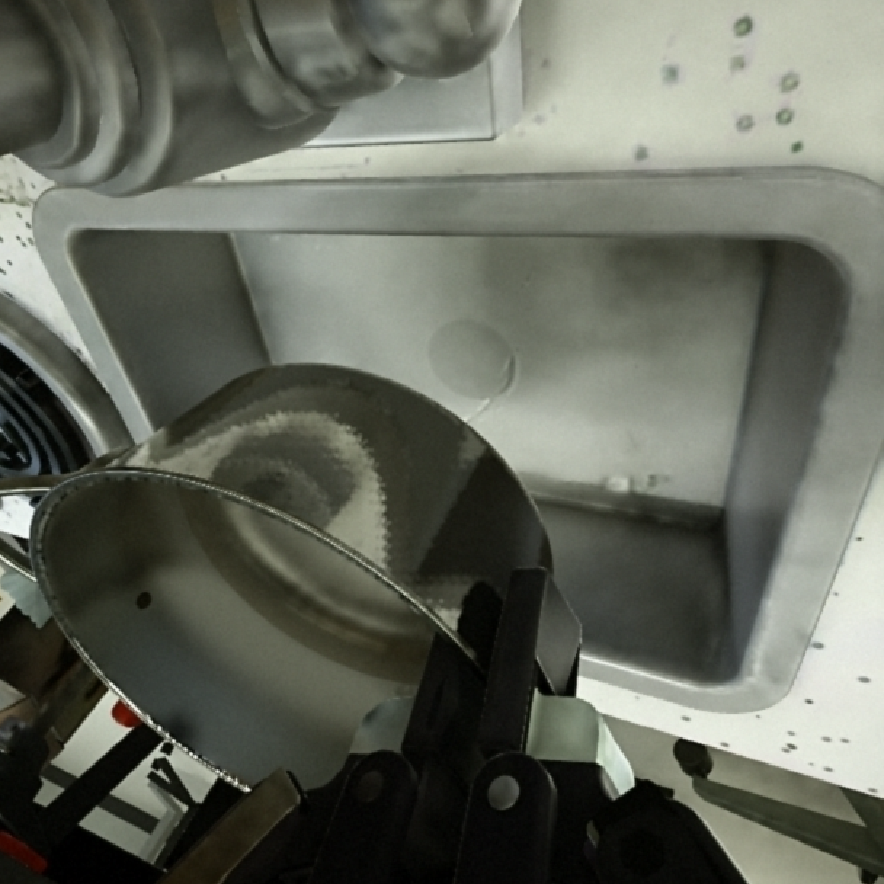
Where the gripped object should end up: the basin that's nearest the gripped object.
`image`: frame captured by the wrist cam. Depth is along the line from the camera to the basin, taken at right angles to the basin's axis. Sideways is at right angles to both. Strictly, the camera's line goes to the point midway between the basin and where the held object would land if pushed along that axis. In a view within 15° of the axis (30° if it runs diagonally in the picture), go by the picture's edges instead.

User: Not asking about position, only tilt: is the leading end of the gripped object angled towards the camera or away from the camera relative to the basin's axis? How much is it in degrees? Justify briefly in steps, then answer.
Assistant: If it were straight, the gripped object would be seen about 55° from end-on
It's seen about 51° from end-on
Its rear end leans 55 - 51 = 4° towards the camera, so its leading end points away from the camera
Answer: Away, 4 degrees
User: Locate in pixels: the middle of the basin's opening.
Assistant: (398, 465)
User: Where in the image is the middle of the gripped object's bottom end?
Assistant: (369, 518)
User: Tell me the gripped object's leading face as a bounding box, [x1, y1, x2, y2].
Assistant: [226, 370, 534, 633]
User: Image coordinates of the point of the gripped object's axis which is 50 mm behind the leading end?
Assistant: (283, 652)
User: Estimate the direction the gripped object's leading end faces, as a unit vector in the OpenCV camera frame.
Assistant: [0.37, -0.55, 0.75]
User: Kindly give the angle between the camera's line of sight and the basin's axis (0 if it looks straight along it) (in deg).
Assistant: 49 degrees
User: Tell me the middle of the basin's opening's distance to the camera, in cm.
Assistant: 21.1 cm
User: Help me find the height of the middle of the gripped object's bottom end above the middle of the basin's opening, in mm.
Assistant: 24.0 mm
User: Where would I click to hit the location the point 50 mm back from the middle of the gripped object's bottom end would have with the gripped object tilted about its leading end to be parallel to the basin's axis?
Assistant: (280, 657)
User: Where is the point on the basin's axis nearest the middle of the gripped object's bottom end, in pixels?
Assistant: (366, 516)
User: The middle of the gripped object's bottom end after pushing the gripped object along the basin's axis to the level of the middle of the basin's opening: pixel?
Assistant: (401, 467)
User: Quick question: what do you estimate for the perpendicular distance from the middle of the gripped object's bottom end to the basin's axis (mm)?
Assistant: 1.2 mm
